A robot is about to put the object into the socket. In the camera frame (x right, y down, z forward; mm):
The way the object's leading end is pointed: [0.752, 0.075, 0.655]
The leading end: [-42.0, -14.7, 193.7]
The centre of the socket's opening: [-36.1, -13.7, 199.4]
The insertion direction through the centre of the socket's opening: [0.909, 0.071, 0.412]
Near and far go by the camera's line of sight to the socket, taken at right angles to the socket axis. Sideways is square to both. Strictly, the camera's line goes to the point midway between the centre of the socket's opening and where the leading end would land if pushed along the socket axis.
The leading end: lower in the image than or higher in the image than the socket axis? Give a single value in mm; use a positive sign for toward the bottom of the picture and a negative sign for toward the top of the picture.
-1
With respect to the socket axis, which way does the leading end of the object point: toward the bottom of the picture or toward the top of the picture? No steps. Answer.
Down
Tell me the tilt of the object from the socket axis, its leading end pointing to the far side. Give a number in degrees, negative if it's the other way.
16.5
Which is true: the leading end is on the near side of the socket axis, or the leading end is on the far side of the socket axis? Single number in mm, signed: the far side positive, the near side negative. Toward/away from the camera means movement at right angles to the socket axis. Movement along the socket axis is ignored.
-3
